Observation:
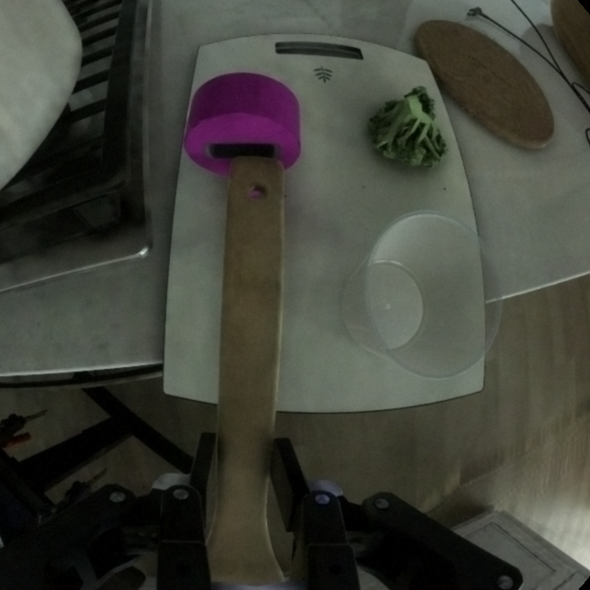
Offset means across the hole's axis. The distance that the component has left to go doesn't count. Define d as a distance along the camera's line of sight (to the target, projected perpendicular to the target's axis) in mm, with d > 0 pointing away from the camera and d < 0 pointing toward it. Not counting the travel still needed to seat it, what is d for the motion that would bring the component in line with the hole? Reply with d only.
-3.4

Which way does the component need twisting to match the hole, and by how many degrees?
Counterclockwise, 7.1°

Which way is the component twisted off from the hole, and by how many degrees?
Clockwise, 7.1°

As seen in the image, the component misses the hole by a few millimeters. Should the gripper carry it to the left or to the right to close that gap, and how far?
To the left, 7.8 mm

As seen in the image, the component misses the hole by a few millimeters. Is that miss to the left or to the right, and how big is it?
To the right, 7.8 mm
